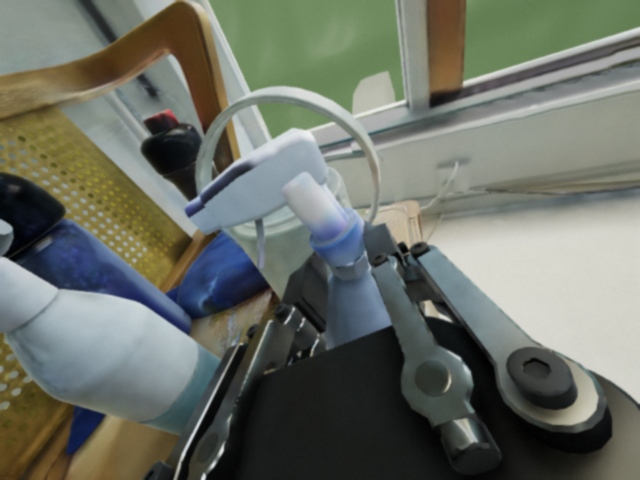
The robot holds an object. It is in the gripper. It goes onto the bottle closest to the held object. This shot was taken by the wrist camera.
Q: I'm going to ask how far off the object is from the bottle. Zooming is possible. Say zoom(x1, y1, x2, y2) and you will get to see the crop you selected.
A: zoom(170, 30, 420, 280)
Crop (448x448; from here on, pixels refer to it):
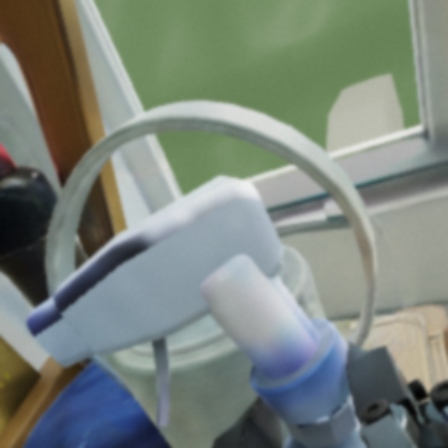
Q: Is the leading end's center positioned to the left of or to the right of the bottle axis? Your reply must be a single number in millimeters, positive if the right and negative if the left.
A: 1.8
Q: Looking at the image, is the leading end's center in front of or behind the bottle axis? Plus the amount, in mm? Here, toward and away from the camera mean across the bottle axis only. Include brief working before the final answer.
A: Leading end at (315,385), bottle at (315,399)
Gap along the axis ≈ 12.1 mm
Pushed straight on, it lands at (324,409)
Its miss has a component of 13.1 px toward the viewer
Scale that way ≈ 1.97 px/mm
Offset = 13.1 / 1.97 = 6.6 mm
So: in front, 6.6 mm
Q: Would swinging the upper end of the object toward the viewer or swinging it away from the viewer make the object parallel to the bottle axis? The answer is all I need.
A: toward
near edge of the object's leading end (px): (326,416)
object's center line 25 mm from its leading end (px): (273,332)
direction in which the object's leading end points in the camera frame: [0.57, 0.65, 0.50]
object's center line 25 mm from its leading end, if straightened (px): (293,326)
